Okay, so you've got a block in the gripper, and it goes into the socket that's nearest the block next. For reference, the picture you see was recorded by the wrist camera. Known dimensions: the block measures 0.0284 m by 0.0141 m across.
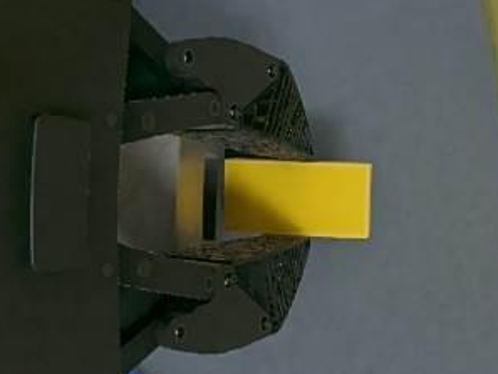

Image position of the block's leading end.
(228, 194)
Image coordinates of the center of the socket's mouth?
(210, 200)
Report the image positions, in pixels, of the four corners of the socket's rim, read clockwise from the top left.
(205, 156), (218, 159), (215, 241), (202, 246)
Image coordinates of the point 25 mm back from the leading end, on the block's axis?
(288, 196)
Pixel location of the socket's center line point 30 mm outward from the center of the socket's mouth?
(283, 204)
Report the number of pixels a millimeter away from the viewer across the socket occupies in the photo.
0.7
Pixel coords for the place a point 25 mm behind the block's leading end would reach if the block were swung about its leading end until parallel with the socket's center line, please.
(289, 197)
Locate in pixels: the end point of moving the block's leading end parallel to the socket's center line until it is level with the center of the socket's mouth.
(214, 193)
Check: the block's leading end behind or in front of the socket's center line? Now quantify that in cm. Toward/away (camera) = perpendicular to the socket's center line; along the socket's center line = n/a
Can't tell exactly from this view: probably between 0.00 cm and 1.10 cm behind. I'd look again from closer, or from another side.
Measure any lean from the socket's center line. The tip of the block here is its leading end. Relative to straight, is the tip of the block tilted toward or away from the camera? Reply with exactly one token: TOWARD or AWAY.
AWAY
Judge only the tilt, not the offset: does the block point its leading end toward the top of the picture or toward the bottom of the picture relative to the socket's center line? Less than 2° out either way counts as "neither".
neither
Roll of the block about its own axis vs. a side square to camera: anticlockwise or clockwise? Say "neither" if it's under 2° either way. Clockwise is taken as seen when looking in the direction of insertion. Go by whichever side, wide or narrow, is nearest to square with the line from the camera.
anticlockwise
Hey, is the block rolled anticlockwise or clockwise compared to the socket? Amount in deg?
5° anticlockwise
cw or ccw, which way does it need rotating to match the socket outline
cw
